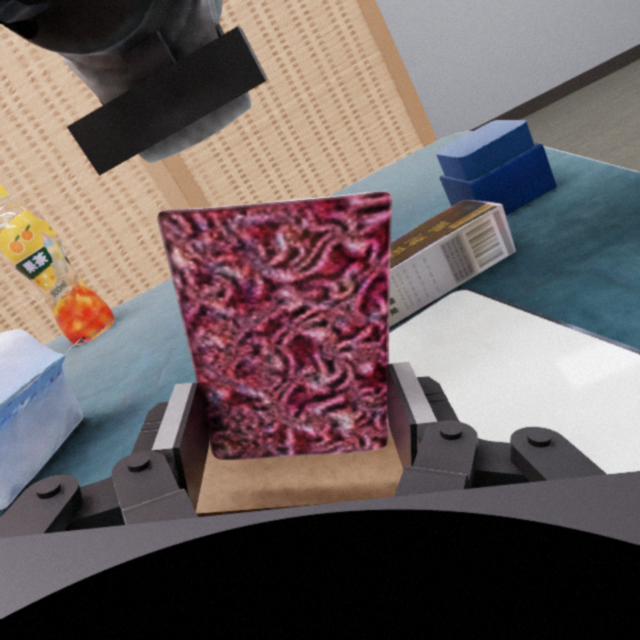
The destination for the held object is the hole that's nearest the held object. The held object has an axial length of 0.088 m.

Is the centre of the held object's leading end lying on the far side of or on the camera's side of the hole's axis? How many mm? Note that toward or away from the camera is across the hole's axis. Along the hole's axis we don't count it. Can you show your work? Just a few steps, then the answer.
Leading end at [301, 454], hole at [291, 514]
Gap along the axis ≈ 10.8 mm
Pushed straight in, it lands at [303, 477]
Its miss has a component of 35.7 px away from the camera
Scale that way ≈ 2.49 px/mm
Offset = 35.7 / 2.49 = 14.3 mm
So: Far side, 14.3 mm

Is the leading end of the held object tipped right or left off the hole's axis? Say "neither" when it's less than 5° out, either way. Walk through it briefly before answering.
Leading end at [301, 454]
50 mm back along its center line: [287, 329]
If it were straight, that would be at [289, 327]
The difference has a component of 2.4 px left
At about 3.66 px/mm, that's 2.4 / 3.66 = 0.7 mm
Its tail end leans asin(0.7 / 50) = 1° that way, so its leading end points right
So: neither

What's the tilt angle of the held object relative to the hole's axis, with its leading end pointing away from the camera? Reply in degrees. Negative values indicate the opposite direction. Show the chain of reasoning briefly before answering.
If it were straight, the held object would be seen about 43° from end-on
It's seen about 42° from end-on
Its tail end leans 43 - 42 = 1° towards the camera, so its leading end points away from the camera
So: 1
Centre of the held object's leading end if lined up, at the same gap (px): [288, 491]
